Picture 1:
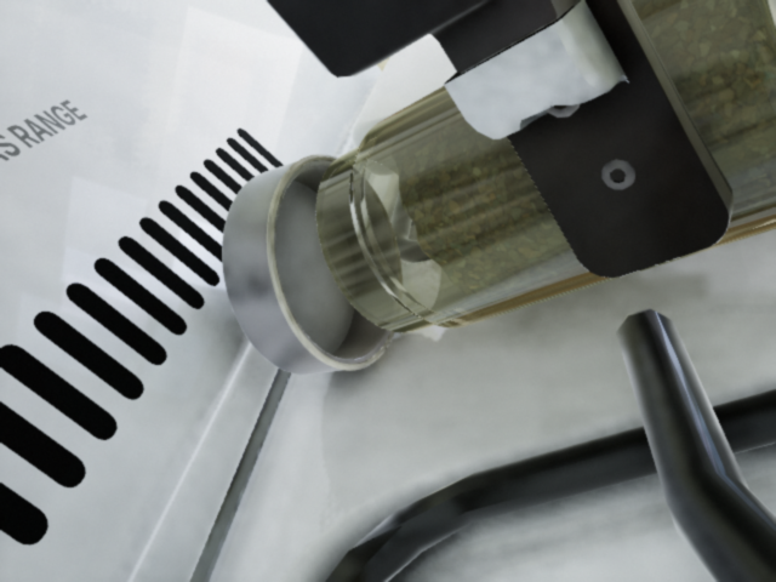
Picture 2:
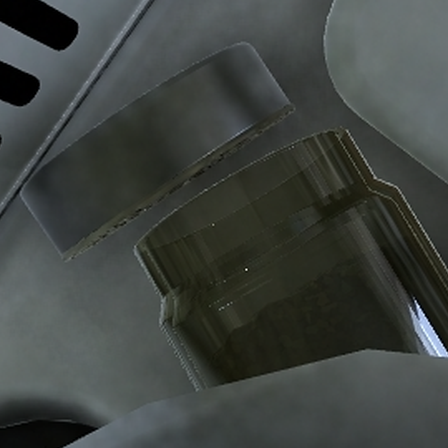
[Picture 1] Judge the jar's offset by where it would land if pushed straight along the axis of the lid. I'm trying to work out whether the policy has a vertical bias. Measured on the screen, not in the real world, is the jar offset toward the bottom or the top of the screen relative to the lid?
Top
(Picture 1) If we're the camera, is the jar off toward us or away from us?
away from us
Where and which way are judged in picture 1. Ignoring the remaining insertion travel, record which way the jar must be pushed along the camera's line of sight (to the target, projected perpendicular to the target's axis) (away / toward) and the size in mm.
Toward, 8 mm
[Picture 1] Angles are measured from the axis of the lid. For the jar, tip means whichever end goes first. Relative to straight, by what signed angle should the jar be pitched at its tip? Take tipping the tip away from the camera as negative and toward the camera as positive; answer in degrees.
+6°
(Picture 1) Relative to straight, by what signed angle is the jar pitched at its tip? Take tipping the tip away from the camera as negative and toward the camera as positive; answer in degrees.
-6°
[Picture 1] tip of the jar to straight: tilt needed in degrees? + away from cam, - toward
-6°
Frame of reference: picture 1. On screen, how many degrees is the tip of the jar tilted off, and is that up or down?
8°, down
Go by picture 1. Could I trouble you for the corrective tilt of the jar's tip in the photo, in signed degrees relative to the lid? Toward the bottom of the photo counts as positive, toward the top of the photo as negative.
-8°
